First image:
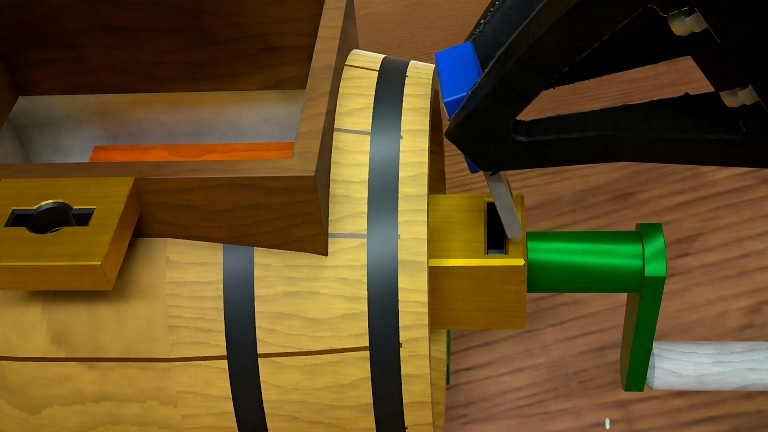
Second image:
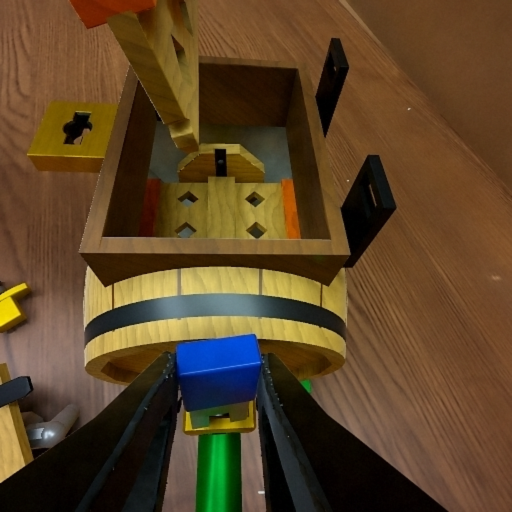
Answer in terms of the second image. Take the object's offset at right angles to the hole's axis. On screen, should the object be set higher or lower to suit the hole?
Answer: higher

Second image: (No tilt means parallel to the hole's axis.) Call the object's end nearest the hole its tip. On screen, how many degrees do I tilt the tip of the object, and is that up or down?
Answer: 16°, up

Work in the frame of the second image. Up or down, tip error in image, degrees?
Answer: Down 16°

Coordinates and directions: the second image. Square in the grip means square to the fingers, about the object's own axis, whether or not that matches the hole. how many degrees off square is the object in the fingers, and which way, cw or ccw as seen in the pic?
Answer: 10° ccw

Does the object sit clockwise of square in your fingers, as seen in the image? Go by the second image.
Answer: No

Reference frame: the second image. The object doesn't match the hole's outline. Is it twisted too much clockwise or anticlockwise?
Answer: anticlockwise

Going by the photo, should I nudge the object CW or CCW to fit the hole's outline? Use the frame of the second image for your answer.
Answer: Nudge it 7° CW.

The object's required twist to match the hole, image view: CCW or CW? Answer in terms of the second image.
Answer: CW
